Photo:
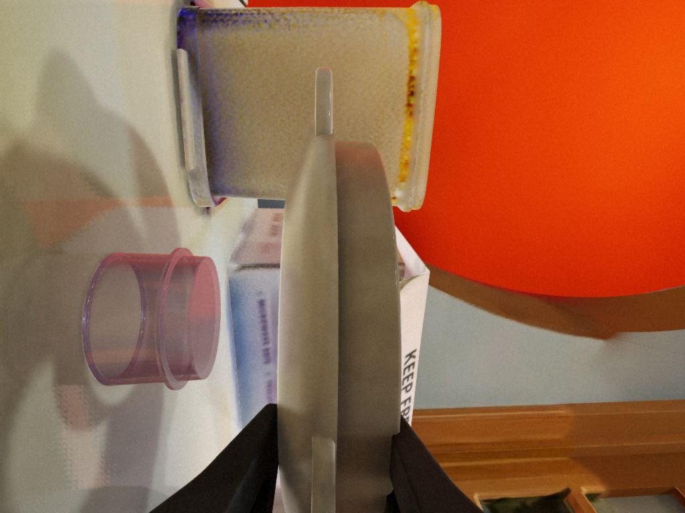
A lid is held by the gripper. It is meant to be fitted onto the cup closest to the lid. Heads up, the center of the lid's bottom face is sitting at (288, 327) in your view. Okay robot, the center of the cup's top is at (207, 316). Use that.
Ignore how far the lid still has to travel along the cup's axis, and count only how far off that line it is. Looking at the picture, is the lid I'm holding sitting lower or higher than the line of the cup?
lower
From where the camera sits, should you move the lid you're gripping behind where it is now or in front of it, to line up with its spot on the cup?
In front
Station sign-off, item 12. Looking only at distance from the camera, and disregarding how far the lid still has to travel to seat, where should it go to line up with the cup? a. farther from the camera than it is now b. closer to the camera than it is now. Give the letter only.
b
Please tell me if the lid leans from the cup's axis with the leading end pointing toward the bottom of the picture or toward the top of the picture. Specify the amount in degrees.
0.7° up
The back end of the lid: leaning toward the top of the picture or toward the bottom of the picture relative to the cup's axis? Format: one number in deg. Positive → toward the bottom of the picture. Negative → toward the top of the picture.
0.7
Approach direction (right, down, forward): [-1.00, 0.00, -0.07]
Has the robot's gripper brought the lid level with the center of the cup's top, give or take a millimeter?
No
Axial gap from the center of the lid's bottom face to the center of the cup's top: 26.3 mm
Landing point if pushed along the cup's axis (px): (210, 328)
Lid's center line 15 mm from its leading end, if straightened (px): (332, 327)
